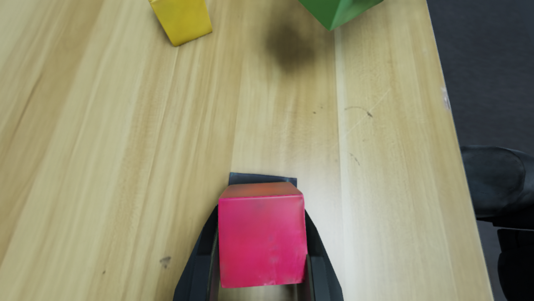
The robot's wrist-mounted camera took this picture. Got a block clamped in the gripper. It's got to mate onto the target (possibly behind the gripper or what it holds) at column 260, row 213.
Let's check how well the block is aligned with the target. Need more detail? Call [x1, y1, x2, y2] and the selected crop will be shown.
[160, 140, 320, 300]
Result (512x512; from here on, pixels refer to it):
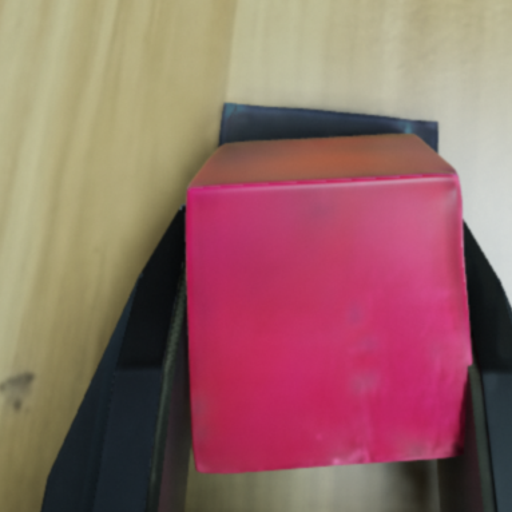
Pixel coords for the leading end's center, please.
x=324, y=236
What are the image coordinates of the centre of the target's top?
x=322, y=235
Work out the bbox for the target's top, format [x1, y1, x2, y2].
[190, 101, 440, 385]
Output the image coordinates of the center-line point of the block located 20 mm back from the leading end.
x=327, y=270
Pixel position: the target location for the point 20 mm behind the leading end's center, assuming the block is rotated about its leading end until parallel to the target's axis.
x=323, y=239
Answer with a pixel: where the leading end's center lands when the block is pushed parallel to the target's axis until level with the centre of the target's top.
x=324, y=235
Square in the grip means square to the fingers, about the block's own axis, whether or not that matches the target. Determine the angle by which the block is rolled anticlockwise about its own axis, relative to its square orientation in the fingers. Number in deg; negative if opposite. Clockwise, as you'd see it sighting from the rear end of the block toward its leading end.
6
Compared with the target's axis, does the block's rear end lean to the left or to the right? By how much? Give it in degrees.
2° right
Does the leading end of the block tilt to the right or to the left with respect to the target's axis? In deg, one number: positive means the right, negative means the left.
-2
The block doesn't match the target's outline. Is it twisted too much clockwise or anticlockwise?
anticlockwise
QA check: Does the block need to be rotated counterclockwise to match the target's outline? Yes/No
No
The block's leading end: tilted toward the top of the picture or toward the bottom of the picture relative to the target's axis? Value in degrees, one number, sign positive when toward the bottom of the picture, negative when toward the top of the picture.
-14
